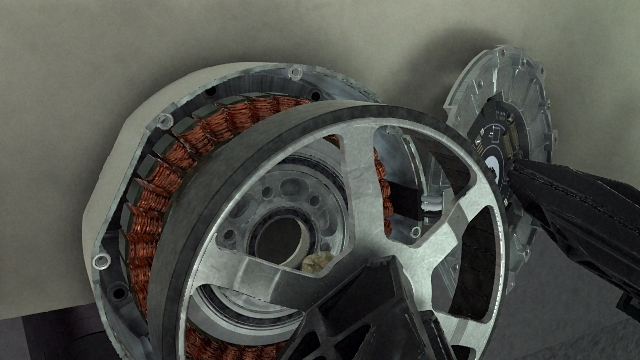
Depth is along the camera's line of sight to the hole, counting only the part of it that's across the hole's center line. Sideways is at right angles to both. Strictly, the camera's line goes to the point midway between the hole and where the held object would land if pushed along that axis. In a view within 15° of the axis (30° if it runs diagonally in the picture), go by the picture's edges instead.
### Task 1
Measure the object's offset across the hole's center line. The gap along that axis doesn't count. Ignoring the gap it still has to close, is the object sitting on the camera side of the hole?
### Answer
No
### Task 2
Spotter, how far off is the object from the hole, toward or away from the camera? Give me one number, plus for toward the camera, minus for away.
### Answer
-5 mm
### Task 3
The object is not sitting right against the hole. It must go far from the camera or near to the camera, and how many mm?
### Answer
Near to the camera, by 5 mm.
